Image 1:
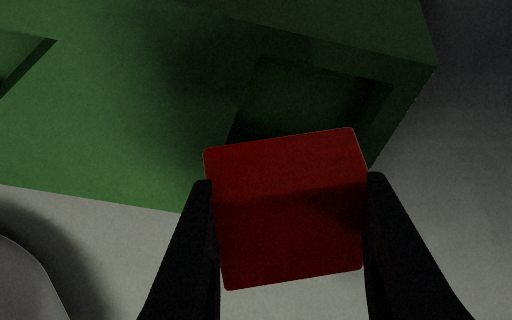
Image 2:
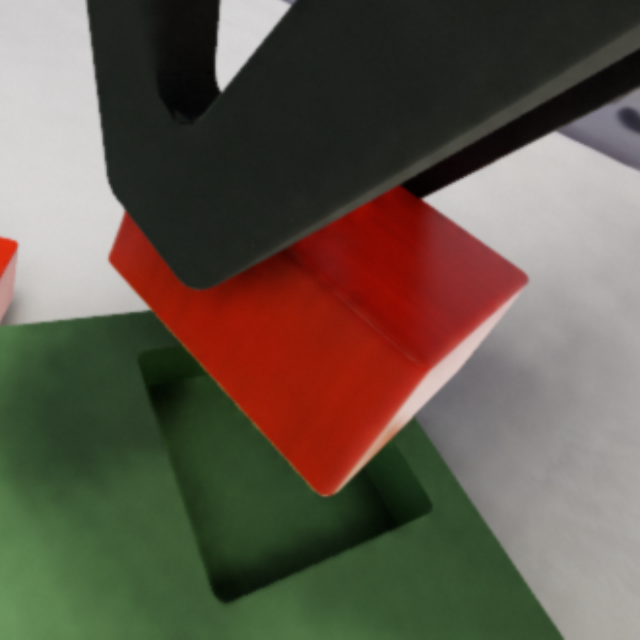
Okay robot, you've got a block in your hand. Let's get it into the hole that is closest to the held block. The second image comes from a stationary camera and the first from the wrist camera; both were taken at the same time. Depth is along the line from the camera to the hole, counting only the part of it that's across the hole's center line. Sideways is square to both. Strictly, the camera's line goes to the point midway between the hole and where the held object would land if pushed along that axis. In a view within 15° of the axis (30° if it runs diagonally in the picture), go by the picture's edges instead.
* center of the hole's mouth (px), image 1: [304, 119]
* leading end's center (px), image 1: [280, 185]
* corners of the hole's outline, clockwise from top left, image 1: [258, 53], [395, 84], [341, 173], [222, 151]
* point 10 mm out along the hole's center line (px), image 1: [306, 148]
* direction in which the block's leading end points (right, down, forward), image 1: [-0.15, -0.72, 0.68]
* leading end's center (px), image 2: [295, 320]
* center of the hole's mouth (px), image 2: [282, 429]
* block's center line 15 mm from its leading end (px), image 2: [359, 213]
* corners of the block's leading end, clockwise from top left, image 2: [100, 258], [281, 222], [458, 371], [322, 507]
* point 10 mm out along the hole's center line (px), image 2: [308, 387]
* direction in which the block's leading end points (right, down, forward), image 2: [-0.41, 0.80, 0.43]
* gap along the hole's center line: 24 mm
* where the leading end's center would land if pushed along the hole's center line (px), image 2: [234, 436]
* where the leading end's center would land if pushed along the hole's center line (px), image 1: [277, 111]
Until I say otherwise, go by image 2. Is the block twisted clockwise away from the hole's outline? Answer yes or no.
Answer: No
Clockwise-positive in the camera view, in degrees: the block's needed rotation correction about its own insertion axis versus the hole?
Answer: 20°
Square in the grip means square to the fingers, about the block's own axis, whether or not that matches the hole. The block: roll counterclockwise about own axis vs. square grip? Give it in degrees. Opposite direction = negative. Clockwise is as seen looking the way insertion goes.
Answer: +1
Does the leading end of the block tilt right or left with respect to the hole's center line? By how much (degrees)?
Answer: left, 2 degrees
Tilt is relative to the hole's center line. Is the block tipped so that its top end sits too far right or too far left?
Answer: right
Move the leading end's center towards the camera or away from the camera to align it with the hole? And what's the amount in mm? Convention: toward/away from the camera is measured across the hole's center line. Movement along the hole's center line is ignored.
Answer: away, 5 mm
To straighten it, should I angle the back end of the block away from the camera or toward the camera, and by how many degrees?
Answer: Toward the camera, 8 degrees
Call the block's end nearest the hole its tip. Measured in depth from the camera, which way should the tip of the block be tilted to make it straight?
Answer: Away from the camera
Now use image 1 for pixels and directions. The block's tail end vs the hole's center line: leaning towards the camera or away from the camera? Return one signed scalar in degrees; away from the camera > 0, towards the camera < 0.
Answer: -1
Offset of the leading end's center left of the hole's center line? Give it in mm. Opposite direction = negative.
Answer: +7
